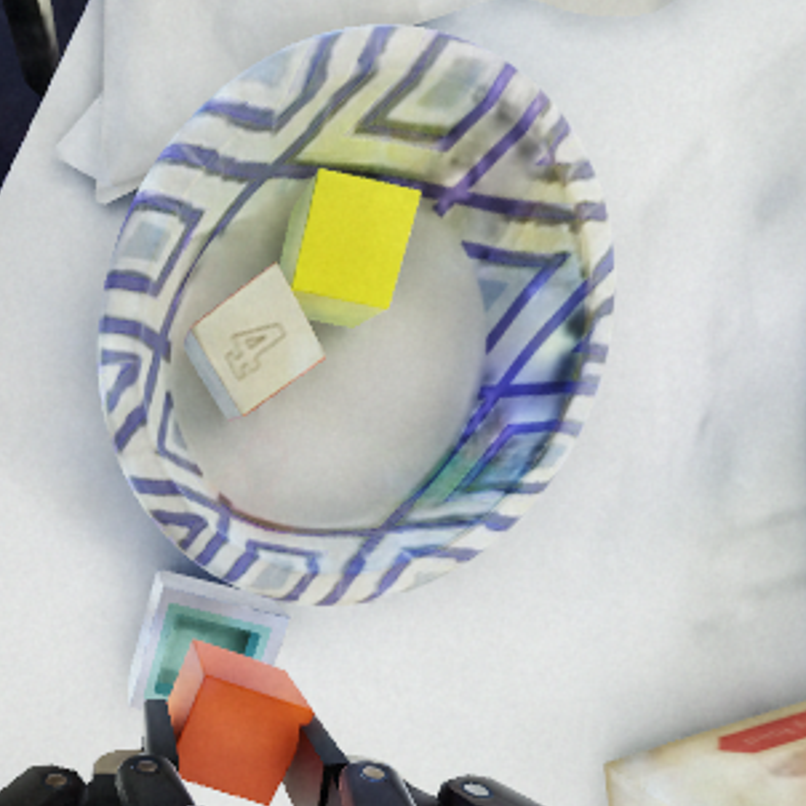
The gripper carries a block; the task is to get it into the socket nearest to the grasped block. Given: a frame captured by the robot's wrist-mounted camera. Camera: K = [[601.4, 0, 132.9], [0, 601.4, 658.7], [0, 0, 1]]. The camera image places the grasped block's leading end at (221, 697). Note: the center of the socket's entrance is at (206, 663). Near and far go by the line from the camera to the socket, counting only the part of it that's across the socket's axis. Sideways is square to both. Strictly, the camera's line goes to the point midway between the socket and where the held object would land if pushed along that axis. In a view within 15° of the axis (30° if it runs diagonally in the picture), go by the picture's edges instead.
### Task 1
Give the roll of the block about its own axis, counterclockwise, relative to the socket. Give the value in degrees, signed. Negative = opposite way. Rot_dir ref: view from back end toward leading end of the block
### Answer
-5

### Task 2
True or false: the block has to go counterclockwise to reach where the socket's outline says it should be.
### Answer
True.

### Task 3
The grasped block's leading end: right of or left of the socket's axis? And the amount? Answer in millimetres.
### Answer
1 mm right

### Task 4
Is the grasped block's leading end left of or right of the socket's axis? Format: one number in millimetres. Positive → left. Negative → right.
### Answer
-1

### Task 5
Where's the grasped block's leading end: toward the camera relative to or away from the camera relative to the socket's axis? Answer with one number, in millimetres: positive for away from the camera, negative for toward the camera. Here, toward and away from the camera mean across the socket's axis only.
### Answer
0

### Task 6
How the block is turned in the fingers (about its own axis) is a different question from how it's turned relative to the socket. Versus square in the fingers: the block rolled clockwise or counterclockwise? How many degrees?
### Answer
17 deg clockwise

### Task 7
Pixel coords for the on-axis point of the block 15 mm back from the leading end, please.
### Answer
(229, 718)

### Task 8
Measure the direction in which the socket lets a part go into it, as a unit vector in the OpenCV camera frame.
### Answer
[-0.01, -0.32, 0.95]

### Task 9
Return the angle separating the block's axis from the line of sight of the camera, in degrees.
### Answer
24

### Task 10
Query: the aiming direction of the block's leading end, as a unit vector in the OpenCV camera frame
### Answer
[-0.01, -0.32, 0.95]

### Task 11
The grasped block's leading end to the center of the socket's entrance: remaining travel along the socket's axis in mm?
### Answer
Hard to tell from this far: roughly 20 to 43 mm. A closer look would help.

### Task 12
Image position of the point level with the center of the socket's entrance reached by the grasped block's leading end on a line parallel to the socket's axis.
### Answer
(207, 663)
